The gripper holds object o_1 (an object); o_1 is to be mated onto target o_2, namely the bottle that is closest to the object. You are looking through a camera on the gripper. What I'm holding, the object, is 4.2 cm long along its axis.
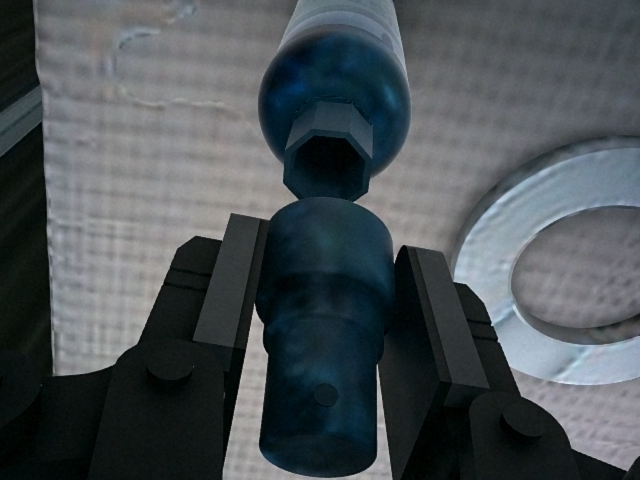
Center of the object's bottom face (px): (328, 241)
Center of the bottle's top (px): (326, 172)
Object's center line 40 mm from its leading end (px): (311, 442)
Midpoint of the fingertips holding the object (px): (325, 296)
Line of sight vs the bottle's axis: 26 degrees
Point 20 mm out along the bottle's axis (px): (320, 221)
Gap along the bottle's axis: 15.2 mm
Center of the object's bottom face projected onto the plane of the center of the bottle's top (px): (332, 203)
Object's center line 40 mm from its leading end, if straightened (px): (312, 398)
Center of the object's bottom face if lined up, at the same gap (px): (321, 208)

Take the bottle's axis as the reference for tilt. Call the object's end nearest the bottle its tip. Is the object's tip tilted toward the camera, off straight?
Yes.

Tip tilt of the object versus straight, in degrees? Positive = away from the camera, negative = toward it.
-15°

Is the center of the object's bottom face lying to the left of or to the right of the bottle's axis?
Right

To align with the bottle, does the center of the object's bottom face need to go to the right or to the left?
Left

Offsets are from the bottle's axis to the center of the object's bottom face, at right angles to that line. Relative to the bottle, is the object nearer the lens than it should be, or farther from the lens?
Farther

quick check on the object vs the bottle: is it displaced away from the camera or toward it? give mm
away from the camera, 7.0 mm
